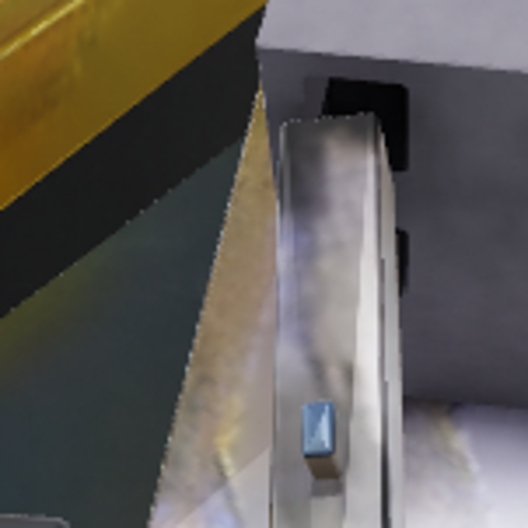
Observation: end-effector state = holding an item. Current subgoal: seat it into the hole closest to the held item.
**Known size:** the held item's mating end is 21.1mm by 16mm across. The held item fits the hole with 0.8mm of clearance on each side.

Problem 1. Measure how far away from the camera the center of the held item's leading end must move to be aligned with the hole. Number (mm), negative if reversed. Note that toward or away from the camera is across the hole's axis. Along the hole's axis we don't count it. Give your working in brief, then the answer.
Leading end at [338, 153], hole at [357, 125]
Gap along the axis ≈ 6.4 mm
Pushed straight in, it lands at [344, 125]
Its miss has a component of 2.3 px further from the camera
Scale that way ≈ 3.82 px/mm
Offset = 2.3 / 3.82 = 0.6 mm
So: -0.6
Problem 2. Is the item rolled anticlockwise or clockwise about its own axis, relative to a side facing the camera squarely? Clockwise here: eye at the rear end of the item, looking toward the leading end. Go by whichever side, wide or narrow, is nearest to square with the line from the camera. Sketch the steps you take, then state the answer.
Across its leading end, its midline runs from [291, 158] to [386, 148]
Square to the camera, that would run from [290, 154] to [386, 153]
So it's rolled about 9° anticlockwise
So: Anticlockwise
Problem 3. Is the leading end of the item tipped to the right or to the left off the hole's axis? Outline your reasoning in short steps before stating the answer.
Leading end at [338, 153]
50 mm back along its center line: [340, 425]
If it were straight, that would be at [279, 416]
The difference has a component of 61.0 px to the right
At about 6.94 px/mm, that's 61.0 / 6.94 = 8.8 mm
Its rear end leans asin(8.8 / 50) = 10° that way, so its leading end points to the left
So: Left
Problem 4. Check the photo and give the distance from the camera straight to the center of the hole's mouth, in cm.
21.2 cm
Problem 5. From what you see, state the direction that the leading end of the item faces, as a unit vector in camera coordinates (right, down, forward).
[0.00, -0.76, 0.64]
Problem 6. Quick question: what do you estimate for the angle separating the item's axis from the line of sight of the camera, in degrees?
52°
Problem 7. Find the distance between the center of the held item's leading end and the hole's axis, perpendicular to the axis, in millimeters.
2.1 mm
